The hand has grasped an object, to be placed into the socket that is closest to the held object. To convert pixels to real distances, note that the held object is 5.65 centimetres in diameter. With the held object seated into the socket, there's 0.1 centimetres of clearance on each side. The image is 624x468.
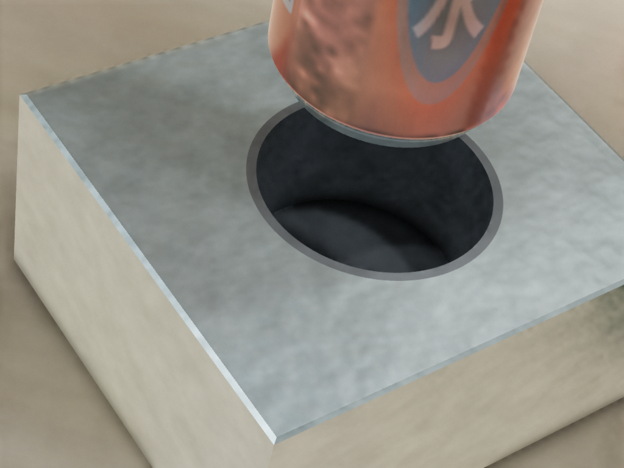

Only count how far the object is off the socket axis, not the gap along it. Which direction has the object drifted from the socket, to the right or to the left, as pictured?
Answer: It has drifted to the left.
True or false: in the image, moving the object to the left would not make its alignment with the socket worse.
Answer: False
